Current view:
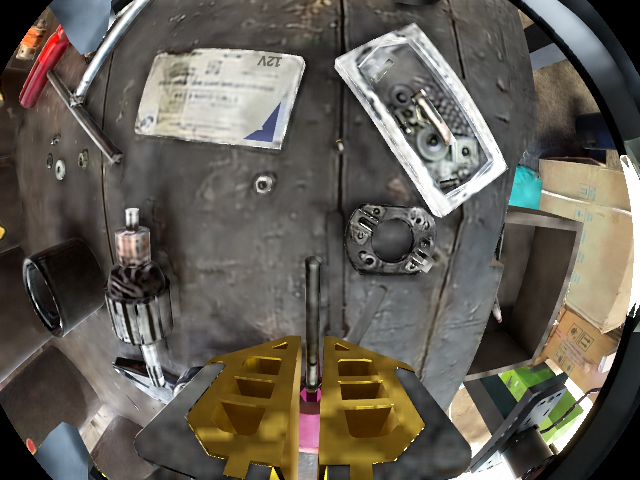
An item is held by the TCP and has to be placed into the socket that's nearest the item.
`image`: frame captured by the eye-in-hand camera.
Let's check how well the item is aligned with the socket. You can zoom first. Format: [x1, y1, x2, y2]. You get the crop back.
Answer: [260, 300, 360, 400]
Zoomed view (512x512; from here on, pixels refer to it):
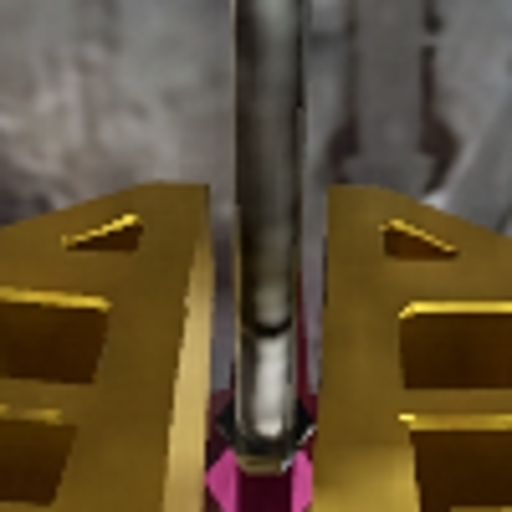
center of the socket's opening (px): (263, 480)
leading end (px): (265, 444)
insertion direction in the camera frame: [-0.03, 0.96, 0.27]
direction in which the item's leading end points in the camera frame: [-0.03, 0.89, 0.45]
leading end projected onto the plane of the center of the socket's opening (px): (264, 477)

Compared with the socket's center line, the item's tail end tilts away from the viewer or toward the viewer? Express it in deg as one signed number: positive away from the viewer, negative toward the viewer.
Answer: -11

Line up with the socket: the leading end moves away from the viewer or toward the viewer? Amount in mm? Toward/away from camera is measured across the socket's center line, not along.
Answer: 0 mm

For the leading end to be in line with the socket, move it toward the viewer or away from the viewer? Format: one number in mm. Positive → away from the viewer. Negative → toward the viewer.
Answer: 0
